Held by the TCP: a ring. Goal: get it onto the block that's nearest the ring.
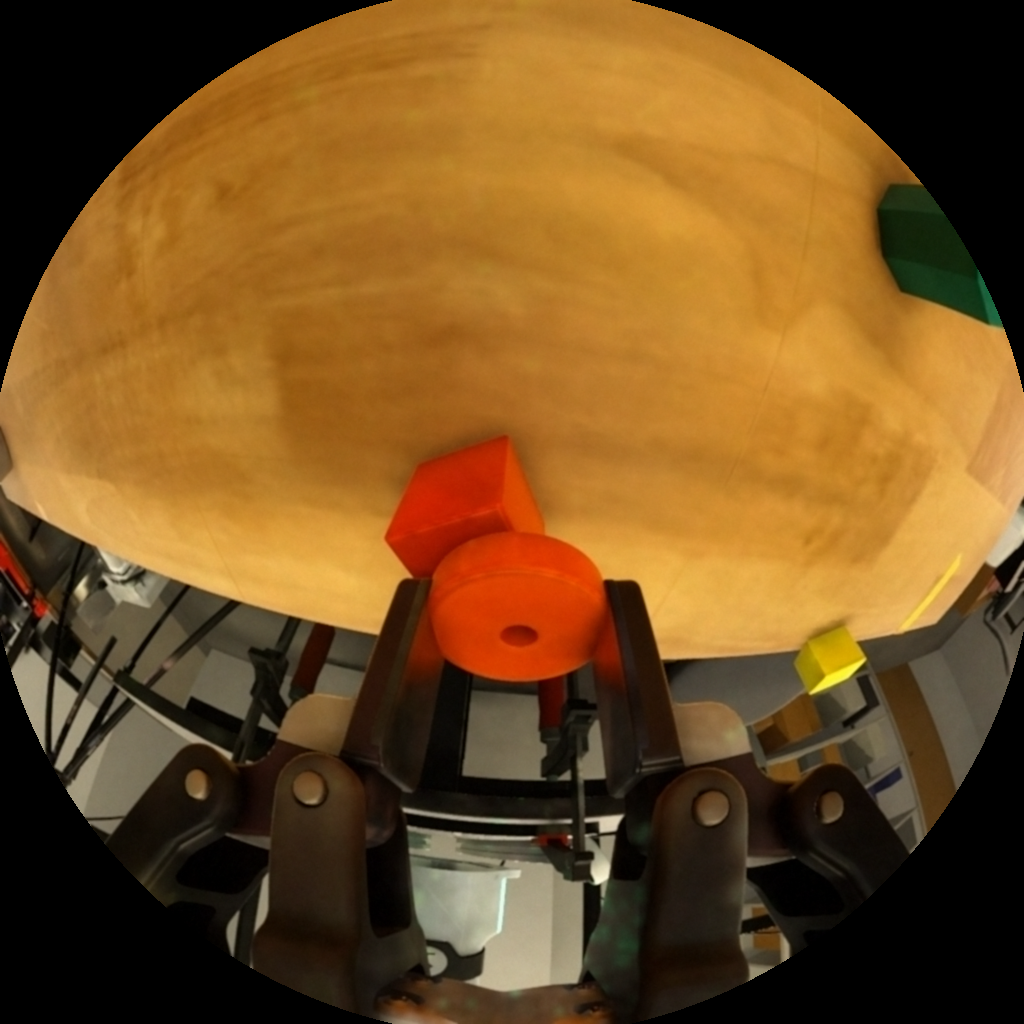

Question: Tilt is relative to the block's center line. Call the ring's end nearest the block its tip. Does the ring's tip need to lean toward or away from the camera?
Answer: It needs to lean toward the camera.
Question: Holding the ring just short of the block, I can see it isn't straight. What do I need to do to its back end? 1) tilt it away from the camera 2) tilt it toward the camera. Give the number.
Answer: 1
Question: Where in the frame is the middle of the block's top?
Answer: [469, 576]
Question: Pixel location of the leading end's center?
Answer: [517, 598]
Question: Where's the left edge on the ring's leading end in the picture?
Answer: [431, 589]
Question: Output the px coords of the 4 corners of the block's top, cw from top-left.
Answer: [380, 538], [500, 503], [550, 606], [448, 625]
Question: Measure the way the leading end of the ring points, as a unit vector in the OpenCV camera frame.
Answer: [0.04, -0.56, 0.83]
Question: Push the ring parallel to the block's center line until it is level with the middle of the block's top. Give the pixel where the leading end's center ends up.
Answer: [518, 578]
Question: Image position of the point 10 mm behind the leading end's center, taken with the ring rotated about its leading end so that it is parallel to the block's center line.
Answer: [516, 638]
